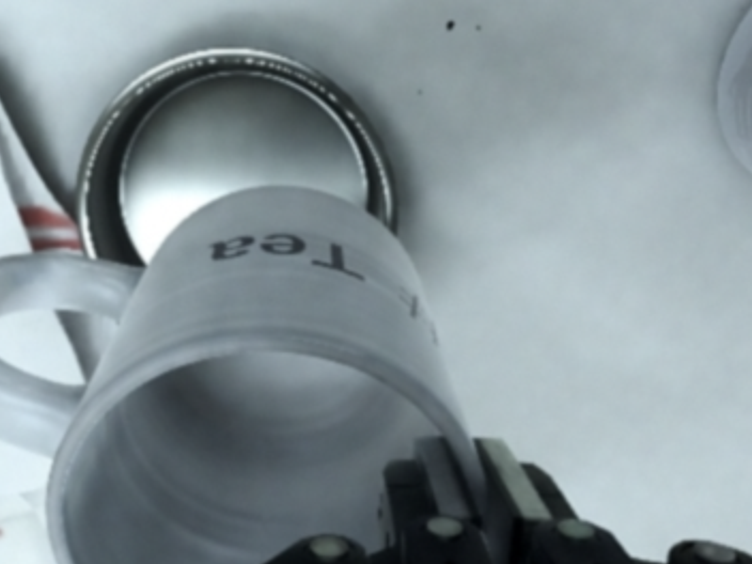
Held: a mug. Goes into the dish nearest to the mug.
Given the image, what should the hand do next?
Swing the mug's rear end 2.5 degrees toward the viewer, pivoting on its leading end. Move the mug 20.0 mm to the left and 19.2 mm toward the viewer. Then slide it straight in.
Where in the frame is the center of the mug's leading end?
(281, 324)
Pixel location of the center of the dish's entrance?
(235, 220)
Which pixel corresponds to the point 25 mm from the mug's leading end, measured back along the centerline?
(278, 364)
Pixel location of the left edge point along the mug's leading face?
(140, 292)
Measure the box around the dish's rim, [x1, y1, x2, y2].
[89, 62, 381, 356]
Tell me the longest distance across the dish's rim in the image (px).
301
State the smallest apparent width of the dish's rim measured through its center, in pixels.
288
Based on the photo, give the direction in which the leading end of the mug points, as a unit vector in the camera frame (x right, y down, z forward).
[0.02, -0.46, 0.89]
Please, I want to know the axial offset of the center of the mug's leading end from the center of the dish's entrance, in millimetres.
25.9
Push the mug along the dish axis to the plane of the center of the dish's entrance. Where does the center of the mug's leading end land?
(285, 294)
